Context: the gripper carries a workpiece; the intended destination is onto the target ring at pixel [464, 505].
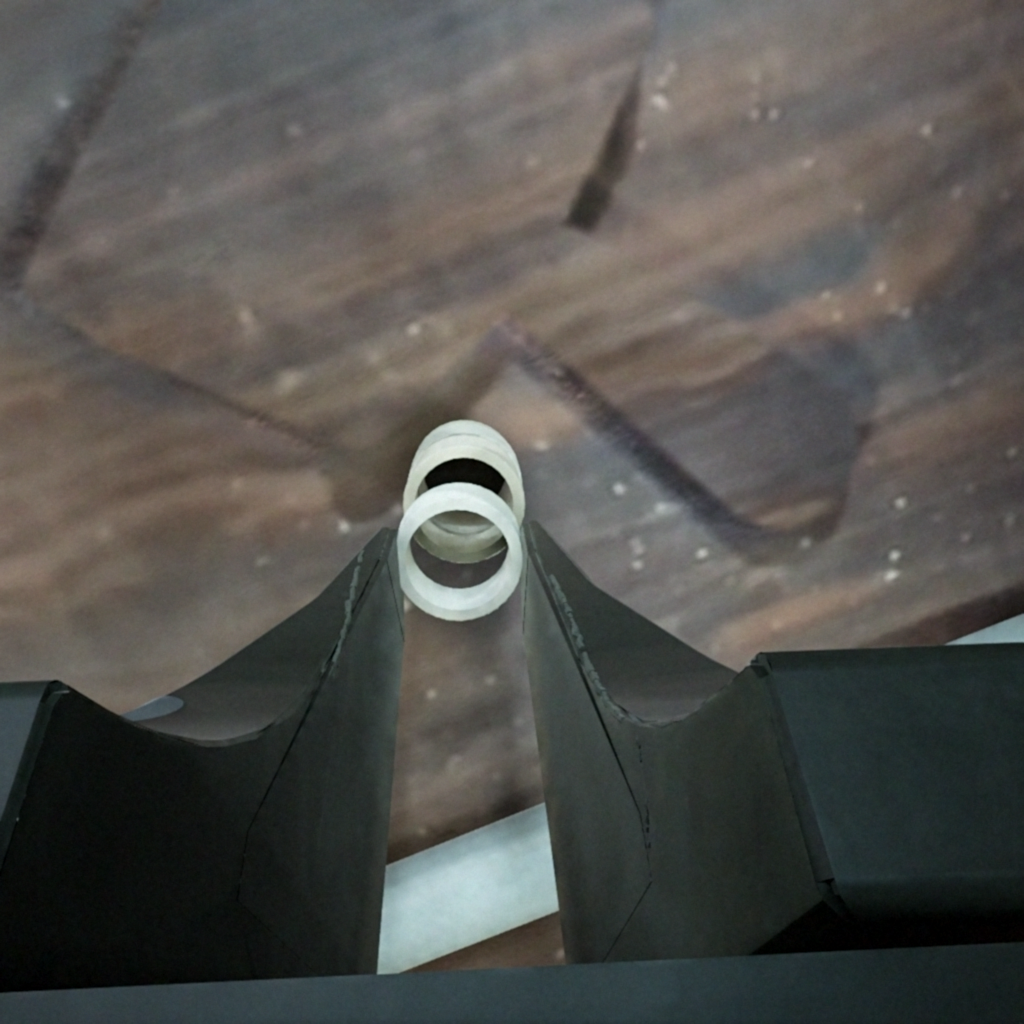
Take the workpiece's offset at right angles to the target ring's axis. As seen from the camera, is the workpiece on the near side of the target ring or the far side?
far
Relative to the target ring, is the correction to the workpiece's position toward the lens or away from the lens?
Toward the lens
